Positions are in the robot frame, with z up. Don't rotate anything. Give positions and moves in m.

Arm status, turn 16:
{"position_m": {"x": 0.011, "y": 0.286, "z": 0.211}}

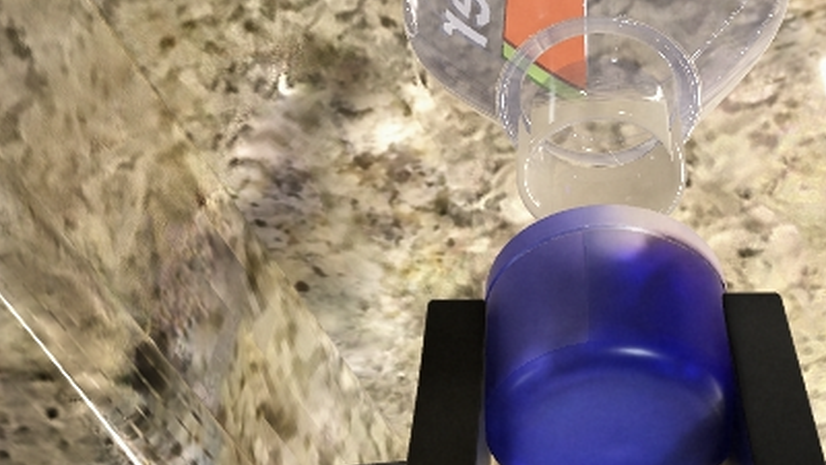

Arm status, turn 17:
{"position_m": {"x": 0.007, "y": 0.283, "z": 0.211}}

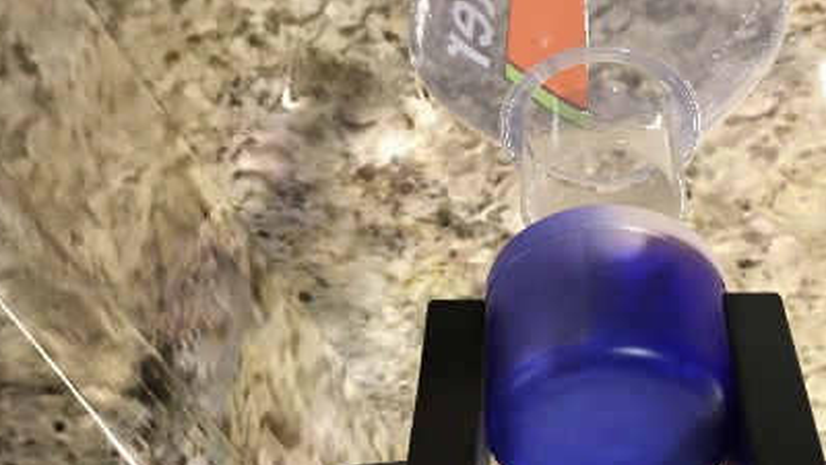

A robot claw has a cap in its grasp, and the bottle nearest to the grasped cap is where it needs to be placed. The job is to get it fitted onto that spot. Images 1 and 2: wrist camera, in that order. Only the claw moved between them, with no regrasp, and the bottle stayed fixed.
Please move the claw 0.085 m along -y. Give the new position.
{"x": 0.007, "y": 0.198, "z": 0.211}
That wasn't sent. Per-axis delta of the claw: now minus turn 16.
{"x": -0.004, "y": -0.003, "z": 0.000}
